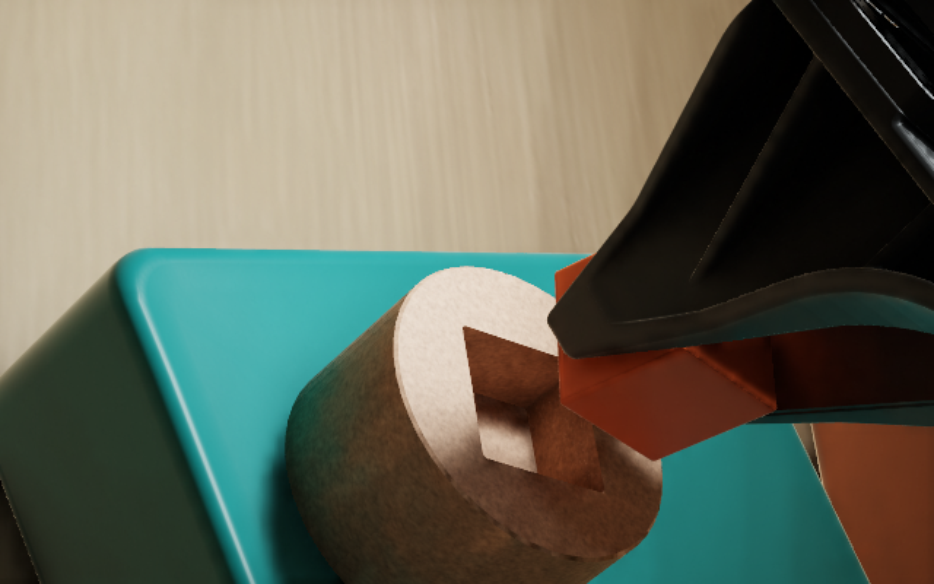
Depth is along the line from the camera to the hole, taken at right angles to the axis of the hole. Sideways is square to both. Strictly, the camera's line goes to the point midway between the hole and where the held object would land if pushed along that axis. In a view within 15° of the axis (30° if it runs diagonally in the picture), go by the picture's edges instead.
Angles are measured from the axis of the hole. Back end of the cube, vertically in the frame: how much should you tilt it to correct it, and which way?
13°, up
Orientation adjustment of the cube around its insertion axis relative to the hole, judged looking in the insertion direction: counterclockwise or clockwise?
counterclockwise
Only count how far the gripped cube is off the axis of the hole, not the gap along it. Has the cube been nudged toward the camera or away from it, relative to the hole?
Away from it
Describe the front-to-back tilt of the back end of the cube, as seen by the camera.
Leaning away from the camera
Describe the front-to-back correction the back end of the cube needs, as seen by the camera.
Leaning toward the camera
